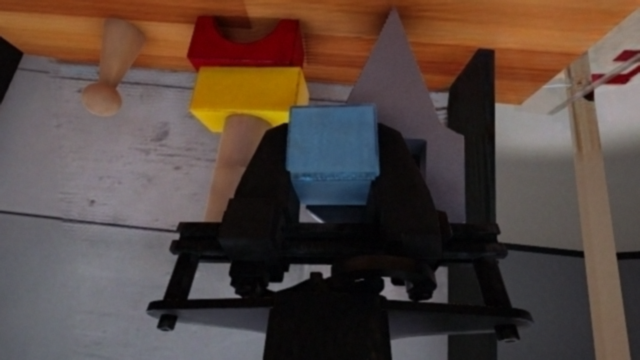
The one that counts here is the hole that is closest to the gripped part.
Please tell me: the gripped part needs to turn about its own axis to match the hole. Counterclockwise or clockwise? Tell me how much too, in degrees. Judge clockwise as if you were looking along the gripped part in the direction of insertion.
6° clockwise

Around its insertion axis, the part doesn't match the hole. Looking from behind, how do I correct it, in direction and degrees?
Clockwise by 6°
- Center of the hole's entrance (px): (384, 172)
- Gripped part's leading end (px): (334, 173)
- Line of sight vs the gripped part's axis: 23°
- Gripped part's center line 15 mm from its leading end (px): (333, 157)
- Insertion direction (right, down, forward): [0.16, 0.29, 0.94]
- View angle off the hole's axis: 19°

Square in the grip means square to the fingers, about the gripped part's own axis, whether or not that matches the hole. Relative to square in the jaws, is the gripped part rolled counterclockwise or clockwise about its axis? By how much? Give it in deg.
0°
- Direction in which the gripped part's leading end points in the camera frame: [0.08, 0.37, 0.93]

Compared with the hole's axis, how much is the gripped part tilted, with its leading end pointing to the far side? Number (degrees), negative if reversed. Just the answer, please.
-4

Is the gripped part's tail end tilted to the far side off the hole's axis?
Yes

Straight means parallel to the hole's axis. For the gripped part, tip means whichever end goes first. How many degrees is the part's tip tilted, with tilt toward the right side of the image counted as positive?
-5°

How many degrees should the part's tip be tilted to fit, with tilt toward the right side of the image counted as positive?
5°
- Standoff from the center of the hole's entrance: 6.0 mm
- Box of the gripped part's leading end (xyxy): [297, 142, 372, 205]
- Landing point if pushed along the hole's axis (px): (336, 177)
